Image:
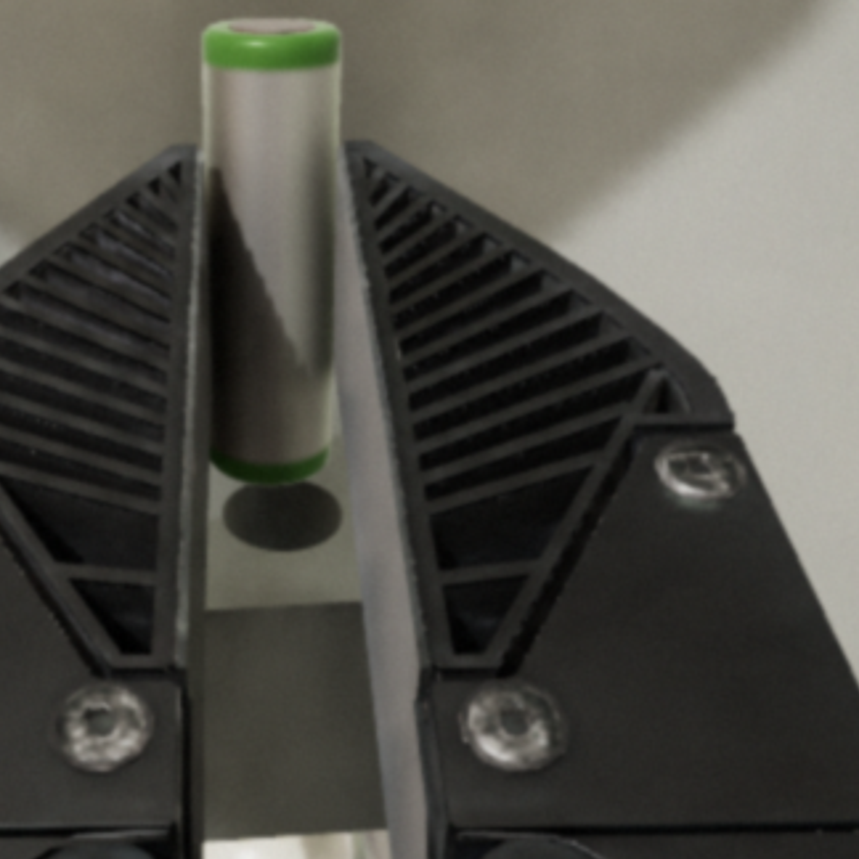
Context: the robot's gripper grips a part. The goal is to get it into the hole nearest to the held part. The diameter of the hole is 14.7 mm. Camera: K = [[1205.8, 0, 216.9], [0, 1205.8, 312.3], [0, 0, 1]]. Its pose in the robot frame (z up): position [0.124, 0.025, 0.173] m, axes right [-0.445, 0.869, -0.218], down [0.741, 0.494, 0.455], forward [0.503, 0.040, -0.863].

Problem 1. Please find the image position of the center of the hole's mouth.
x=282, y=513
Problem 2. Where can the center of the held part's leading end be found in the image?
x=268, y=467
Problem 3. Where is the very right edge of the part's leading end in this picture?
x=326, y=468
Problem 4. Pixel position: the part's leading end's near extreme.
x=268, y=496
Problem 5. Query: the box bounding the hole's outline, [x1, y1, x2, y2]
[222, 478, 342, 551]
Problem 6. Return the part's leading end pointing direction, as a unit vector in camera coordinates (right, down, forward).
[0.01, 0.93, 0.37]
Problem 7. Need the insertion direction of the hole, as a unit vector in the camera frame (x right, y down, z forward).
[0.02, 0.89, 0.46]
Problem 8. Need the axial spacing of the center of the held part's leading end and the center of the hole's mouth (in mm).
10.1
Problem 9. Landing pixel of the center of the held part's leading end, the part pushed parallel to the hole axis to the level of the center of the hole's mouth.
x=268, y=537
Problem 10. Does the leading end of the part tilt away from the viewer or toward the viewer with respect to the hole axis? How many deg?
6° toward
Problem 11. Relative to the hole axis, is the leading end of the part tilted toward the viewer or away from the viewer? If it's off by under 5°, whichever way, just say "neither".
toward
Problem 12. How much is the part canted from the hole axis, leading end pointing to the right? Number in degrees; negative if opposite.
0
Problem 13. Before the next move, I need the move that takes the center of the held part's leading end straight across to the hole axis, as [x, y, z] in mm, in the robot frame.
[-0.4, 0.7, -5.0]
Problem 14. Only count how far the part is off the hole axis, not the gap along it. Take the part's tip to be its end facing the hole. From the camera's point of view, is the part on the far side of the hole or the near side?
The near side
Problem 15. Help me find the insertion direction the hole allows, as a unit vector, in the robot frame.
[0.88, 0.47, 0.00]
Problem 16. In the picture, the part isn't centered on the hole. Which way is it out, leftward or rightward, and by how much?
Leftward, 1.6 mm
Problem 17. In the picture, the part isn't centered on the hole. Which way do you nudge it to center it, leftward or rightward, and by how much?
Rightward, 1.6 mm
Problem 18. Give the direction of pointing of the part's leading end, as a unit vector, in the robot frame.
[0.87, 0.48, 0.11]
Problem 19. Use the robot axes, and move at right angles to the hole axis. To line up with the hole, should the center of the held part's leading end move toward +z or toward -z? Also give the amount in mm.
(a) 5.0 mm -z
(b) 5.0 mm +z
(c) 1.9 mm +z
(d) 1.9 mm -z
a
